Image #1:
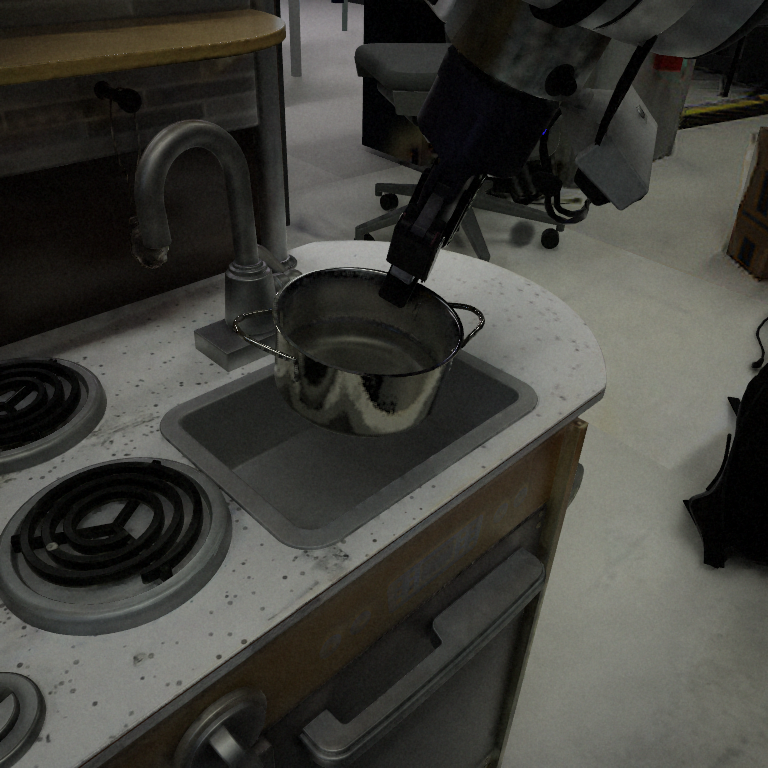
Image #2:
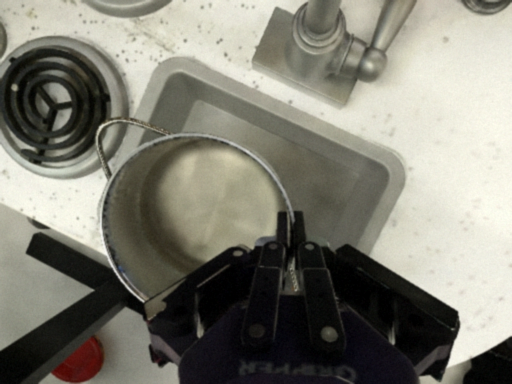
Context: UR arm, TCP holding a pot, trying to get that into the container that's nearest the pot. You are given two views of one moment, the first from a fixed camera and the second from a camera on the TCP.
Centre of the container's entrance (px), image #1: (356, 406)
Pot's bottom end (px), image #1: (356, 387)
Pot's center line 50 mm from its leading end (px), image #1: (366, 330)
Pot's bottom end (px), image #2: (216, 208)
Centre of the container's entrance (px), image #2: (245, 195)
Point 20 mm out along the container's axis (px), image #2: (243, 197)
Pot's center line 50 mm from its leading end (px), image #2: (200, 227)
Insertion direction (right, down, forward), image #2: [0.08, -0.07, 0.99]
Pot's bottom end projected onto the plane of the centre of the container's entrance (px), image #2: (224, 203)
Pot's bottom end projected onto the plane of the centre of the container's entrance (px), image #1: (356, 423)
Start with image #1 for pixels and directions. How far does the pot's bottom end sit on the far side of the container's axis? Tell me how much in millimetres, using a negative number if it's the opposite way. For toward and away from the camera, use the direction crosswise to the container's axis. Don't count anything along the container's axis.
-21.9
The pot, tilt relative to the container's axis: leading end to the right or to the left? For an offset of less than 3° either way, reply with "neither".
Left
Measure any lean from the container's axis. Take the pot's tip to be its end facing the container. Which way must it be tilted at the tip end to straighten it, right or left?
right
